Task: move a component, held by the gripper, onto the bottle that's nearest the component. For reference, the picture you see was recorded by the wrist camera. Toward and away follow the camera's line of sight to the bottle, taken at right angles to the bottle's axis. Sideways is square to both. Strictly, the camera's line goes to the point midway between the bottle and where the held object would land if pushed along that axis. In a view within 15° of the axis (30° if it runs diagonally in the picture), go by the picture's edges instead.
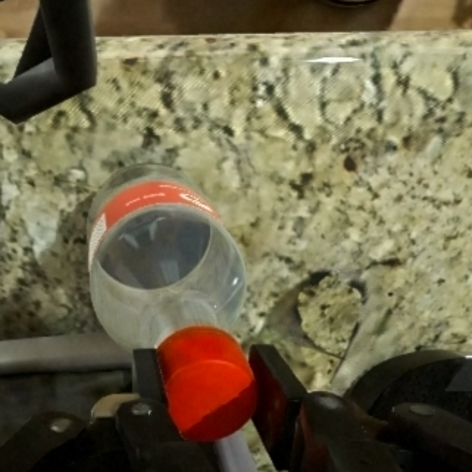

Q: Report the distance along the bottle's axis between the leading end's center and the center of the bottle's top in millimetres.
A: 35 mm
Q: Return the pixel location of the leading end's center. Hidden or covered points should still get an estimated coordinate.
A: (197, 368)
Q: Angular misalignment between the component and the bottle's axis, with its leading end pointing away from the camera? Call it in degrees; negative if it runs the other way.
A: -2
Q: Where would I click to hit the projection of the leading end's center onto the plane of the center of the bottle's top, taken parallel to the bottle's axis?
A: (182, 324)
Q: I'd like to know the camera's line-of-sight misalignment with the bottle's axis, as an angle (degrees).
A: 26
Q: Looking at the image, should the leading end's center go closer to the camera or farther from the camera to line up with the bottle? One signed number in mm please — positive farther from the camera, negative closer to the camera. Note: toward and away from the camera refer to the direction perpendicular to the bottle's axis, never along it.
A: 3
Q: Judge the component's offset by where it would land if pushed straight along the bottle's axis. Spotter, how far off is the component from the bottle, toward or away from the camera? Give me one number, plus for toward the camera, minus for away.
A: +3 mm
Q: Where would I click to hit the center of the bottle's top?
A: (183, 332)
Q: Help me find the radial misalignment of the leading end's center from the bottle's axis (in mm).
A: 4
